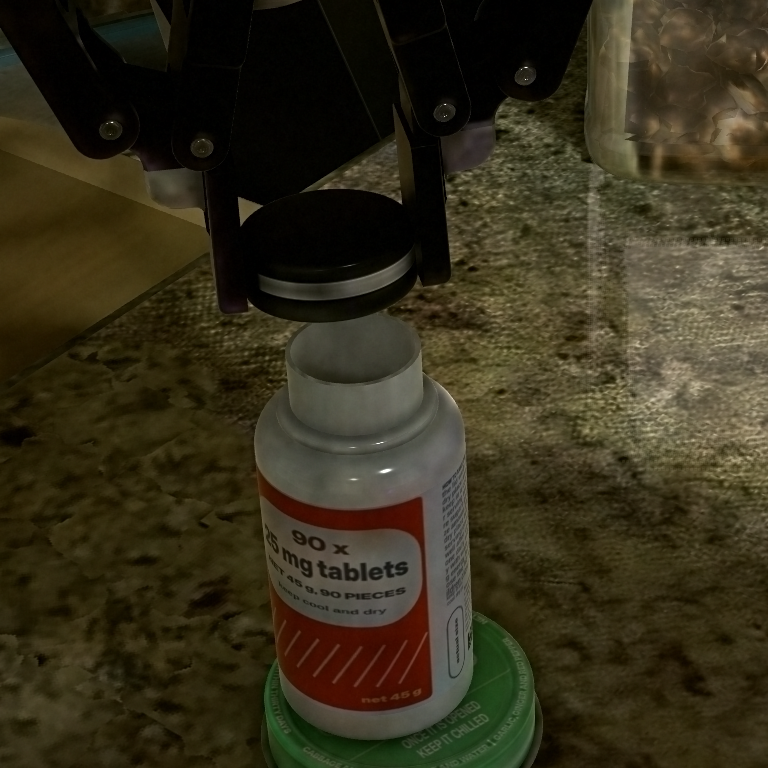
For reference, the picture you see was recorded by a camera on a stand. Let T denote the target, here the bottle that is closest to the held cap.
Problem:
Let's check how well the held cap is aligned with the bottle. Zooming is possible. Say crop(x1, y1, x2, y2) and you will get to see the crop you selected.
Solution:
crop(200, 190, 510, 500)
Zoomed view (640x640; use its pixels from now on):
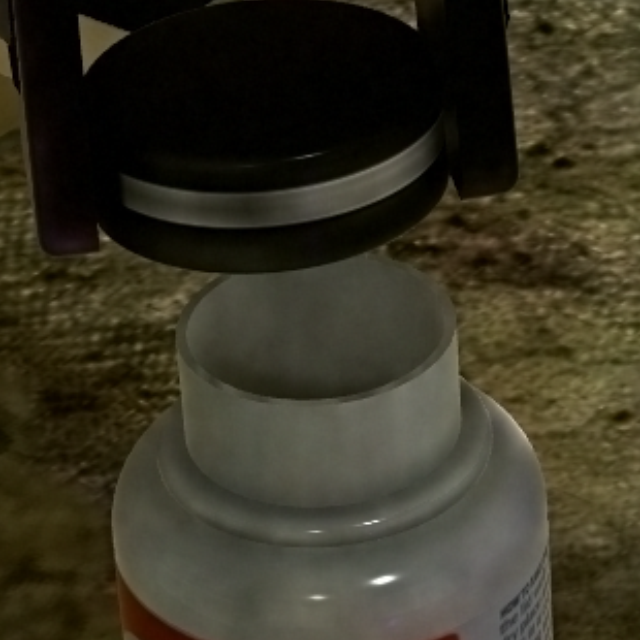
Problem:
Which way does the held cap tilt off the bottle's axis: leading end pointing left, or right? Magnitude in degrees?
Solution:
Right, 1°
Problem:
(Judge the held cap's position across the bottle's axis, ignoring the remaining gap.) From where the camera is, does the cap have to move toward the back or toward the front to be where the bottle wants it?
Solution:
front
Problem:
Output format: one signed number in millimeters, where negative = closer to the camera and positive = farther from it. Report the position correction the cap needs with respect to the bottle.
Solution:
-2.3
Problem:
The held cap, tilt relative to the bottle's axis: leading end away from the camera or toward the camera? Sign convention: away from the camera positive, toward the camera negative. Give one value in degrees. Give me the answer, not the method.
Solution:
-4
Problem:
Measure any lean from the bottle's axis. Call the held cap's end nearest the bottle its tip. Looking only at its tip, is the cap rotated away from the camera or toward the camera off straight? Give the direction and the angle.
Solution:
Toward the camera, 4°
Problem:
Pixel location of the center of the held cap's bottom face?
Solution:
(269, 188)
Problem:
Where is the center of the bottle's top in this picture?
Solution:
(315, 325)
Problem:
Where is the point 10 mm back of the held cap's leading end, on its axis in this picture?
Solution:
(261, 107)
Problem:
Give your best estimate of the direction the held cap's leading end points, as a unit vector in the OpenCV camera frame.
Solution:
[0.07, 0.86, 0.51]
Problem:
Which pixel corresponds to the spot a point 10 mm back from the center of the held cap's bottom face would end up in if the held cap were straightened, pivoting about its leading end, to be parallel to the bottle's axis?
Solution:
(263, 110)
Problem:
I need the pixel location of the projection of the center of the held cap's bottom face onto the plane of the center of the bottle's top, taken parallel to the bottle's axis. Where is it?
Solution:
(280, 316)
